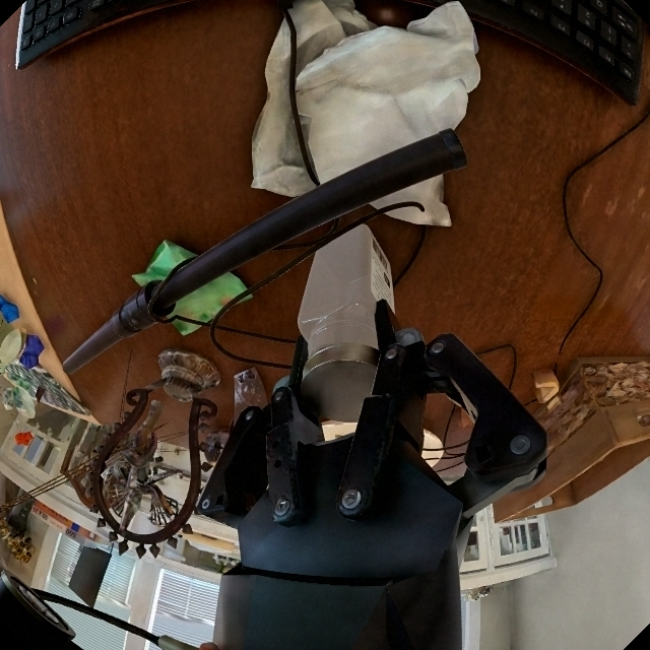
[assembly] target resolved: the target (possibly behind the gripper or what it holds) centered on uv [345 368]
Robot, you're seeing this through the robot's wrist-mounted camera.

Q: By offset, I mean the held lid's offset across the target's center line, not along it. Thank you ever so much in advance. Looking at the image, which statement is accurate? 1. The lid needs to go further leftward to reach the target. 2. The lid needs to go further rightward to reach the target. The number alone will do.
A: 1
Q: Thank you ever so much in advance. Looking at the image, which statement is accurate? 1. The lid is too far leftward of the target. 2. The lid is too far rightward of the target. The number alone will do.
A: 2
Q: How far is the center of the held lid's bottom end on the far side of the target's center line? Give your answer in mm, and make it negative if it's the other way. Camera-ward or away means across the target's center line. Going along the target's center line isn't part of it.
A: +2.8
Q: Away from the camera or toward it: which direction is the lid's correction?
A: Toward the camera.
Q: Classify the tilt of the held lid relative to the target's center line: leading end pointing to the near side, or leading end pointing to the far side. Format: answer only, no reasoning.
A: Far side
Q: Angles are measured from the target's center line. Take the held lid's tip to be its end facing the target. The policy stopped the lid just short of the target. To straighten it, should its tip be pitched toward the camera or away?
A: Its tip should be pitched toward the camera.
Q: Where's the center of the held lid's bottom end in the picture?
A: (349, 378)
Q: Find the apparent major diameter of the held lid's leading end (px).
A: 94
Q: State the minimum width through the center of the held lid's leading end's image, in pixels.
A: 66
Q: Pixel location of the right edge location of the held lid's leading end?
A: (397, 381)
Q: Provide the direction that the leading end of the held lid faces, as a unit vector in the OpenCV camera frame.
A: [0.11, -0.59, 0.80]
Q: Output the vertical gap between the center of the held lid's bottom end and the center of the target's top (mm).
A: 3.9
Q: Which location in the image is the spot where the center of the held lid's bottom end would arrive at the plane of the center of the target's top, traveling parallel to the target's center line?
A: (350, 372)
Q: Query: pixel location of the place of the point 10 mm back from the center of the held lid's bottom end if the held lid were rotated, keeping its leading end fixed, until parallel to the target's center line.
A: (348, 395)
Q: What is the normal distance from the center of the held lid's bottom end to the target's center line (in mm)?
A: 3.8
